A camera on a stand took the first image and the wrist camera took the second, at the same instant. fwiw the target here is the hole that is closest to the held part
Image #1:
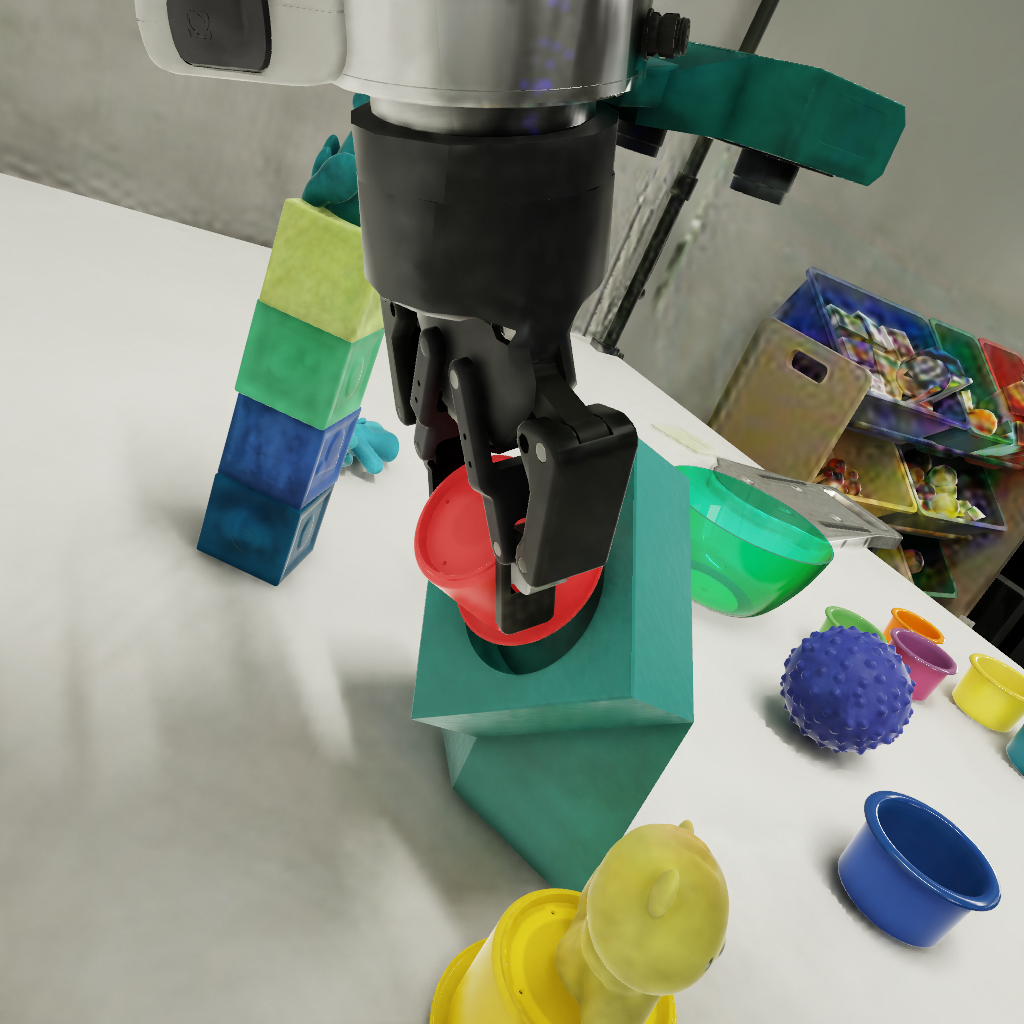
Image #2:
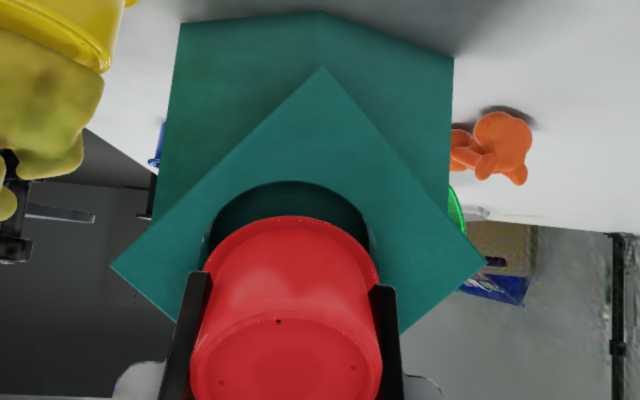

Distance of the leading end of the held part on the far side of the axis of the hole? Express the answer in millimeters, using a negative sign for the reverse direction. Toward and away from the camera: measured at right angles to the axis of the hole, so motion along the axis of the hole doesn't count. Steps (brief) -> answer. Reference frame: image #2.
Image #2: leading end at x=290, y=294, hole at x=290, y=269
Image #1: leading end at x=530, y=566, hole at x=530, y=586
Let g be the gap along the axis, d the offset away from image #2's camera, and s the offset to the right in image #2
s ≈ 0.2 mm
In image #2 it looks 9.7 mm out along the axis: 0.4 g + 0.92 d = 9.7
In image #1 it looks 3.5 mm out along the axis: 0.69 g - 0.17 d + 0.7 s = 3.5
Solving: g = 6.7 mm, d = 7.6 mm
Answer: 7.6
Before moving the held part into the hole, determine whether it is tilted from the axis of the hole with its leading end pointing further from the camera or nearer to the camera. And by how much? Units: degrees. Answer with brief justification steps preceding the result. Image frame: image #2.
If it were straight, the held part would be seen about 27° from end-on
It's seen about 36° from end-on
Its back end leans 36 - 27 = 9° further from the camera, so its leading end points nearer to the camera
Answer: 9° nearer
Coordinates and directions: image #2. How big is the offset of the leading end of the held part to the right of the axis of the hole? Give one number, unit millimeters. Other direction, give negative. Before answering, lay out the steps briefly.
Leading end at x=290, y=294, hole at x=290, y=269
Gap along the axis ≈ 6.8 mm
Pushed straight in, it lands at x=290, y=286
Its miss has a component of 0.5 px to the right
Scale that way ≈ 2.43 px/mm
Offset = 0.5 / 2.43 = 0.2 mm
Answer: 0.2
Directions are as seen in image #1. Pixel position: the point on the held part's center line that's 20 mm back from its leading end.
x=504, y=544
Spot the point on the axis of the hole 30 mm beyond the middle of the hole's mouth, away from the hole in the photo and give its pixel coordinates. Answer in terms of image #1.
x=482, y=563
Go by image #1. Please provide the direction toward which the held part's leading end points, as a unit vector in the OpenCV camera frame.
[0.53, 0.48, 0.70]
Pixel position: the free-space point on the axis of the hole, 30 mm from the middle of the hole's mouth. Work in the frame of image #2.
x=290, y=306
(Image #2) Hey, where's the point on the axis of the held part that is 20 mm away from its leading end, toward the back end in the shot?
x=289, y=329
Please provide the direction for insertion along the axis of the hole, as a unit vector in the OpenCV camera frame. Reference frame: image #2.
[-0.08, -0.23, 0.97]
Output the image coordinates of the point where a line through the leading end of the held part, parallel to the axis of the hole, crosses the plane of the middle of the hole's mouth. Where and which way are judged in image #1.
x=540, y=571
